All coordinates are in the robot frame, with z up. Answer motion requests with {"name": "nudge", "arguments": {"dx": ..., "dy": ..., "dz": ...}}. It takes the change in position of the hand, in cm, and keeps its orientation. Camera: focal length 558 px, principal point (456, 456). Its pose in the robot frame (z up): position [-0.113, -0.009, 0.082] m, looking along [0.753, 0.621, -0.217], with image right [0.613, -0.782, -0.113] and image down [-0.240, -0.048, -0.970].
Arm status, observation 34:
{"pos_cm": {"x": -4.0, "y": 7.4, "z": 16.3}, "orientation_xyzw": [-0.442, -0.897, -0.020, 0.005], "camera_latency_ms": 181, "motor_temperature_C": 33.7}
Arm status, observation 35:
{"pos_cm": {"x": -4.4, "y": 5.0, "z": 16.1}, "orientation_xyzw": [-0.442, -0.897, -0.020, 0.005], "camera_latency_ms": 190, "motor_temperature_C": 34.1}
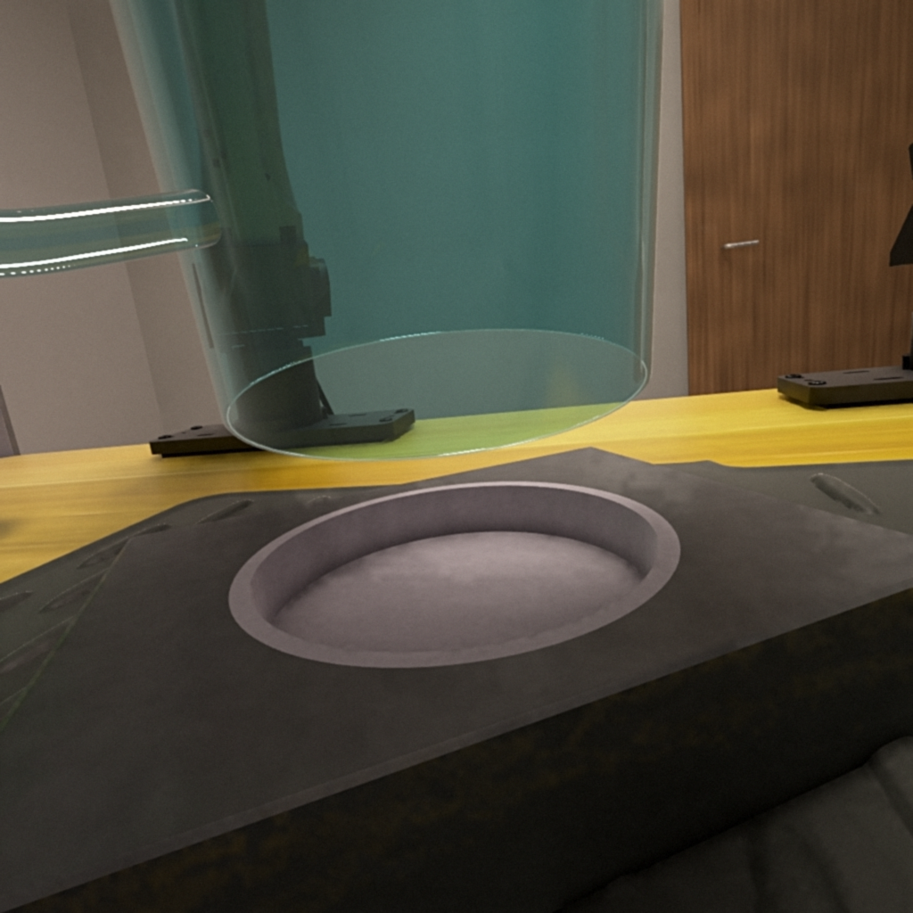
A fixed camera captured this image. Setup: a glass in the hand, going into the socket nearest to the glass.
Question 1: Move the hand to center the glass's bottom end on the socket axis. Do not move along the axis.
{"name": "nudge", "arguments": {"dx": -0.1, "dy": 0.0, "dz": 0.0}}

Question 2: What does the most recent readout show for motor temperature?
34.1 C

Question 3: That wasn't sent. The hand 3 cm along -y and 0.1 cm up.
{"name": "nudge", "arguments": {"dx": 0.0, "dy": -3.0, "dz": 0.1}}
